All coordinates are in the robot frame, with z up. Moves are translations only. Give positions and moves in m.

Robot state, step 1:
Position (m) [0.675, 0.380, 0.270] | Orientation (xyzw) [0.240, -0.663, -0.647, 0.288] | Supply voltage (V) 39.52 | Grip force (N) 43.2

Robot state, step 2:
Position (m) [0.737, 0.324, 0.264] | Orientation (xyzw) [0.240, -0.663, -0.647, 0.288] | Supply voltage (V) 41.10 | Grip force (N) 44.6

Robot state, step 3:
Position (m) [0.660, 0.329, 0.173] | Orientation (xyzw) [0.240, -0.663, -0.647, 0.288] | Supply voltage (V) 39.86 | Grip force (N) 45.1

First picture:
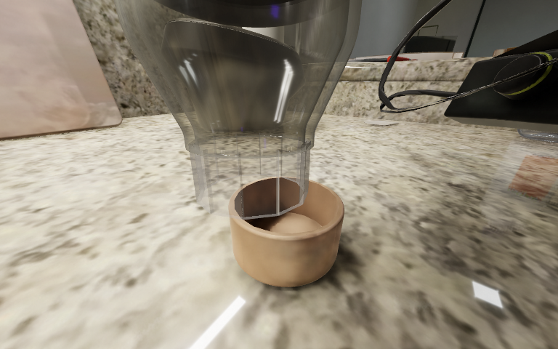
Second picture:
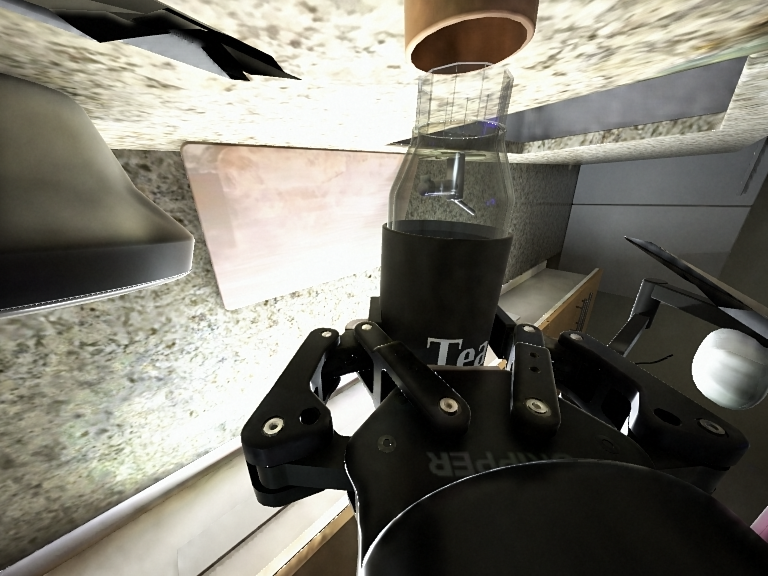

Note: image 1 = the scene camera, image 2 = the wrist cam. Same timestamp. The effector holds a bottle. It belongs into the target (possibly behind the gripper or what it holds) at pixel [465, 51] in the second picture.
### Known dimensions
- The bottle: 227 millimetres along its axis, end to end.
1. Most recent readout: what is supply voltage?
39.86 V

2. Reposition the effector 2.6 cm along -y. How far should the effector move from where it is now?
[0.000, -0.026, 0.000]

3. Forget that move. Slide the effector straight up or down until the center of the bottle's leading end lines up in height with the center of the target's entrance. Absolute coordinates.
[0.660, 0.329, 0.167]
